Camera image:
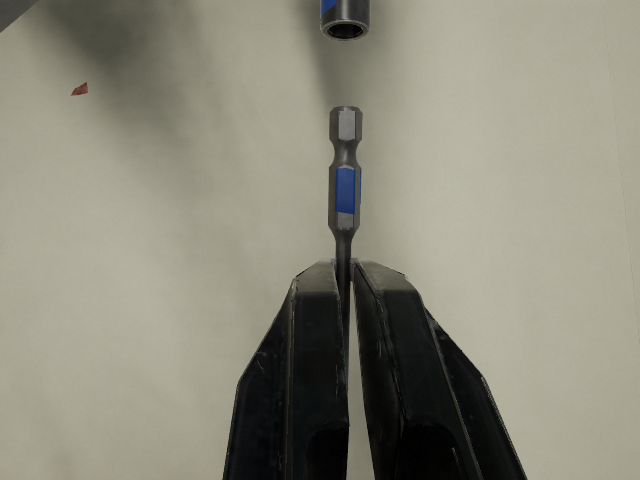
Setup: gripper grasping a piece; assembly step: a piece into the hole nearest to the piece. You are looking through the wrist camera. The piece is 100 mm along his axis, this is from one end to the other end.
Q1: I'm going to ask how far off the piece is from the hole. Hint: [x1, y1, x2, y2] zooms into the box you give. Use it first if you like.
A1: [150, 0, 450, 300]
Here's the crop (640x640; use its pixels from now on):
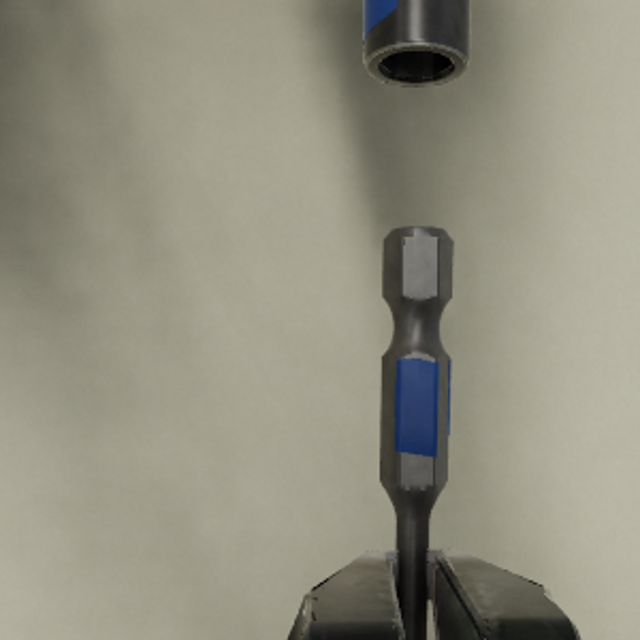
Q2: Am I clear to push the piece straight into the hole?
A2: Not yet. Swing the piece's rear end 8° towards the camera, pivoting on its leading end. Move the piece 2.8 mm towards the camera. Then push it straight in.
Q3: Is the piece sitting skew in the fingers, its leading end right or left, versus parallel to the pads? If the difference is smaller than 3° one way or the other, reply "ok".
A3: ok
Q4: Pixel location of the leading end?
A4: (418, 229)
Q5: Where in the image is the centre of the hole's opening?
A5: (416, 67)
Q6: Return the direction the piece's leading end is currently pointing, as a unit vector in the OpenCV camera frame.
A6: [0.01, -0.99, -0.16]
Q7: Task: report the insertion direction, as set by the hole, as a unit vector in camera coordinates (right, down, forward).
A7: [0.01, -1.00, -0.03]
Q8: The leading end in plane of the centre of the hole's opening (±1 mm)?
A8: no
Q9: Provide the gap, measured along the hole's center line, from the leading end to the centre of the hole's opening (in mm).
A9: 14.9 mm
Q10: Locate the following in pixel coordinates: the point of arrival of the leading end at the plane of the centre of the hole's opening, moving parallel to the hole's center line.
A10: (420, 78)
